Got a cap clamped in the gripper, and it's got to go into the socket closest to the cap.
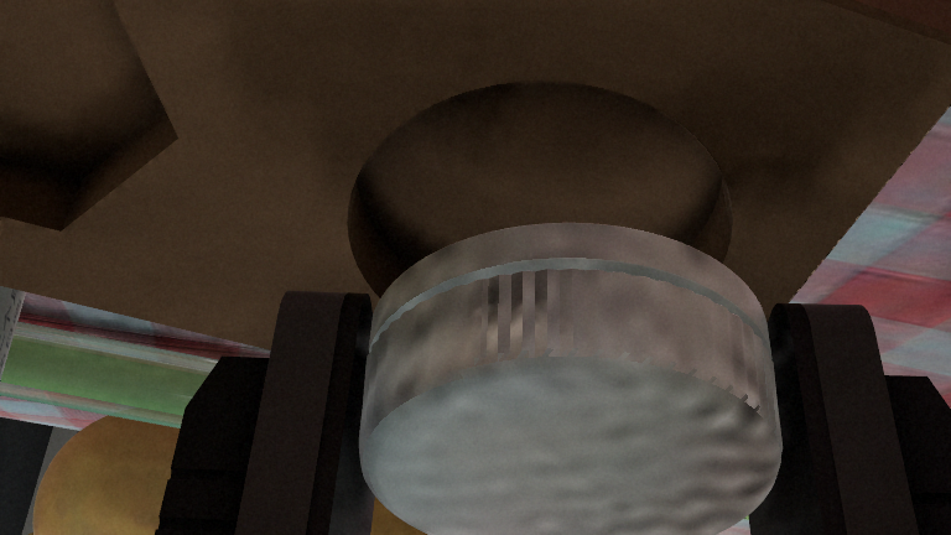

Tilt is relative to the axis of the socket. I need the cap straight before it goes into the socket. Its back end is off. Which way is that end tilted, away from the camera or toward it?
Away from the camera.
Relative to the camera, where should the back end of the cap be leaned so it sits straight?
Toward the camera
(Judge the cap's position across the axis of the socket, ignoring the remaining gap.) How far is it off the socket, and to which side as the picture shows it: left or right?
2.4 mm to the right
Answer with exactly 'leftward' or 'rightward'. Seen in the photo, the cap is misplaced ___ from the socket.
rightward
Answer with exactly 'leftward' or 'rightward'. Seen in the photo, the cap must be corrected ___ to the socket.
leftward
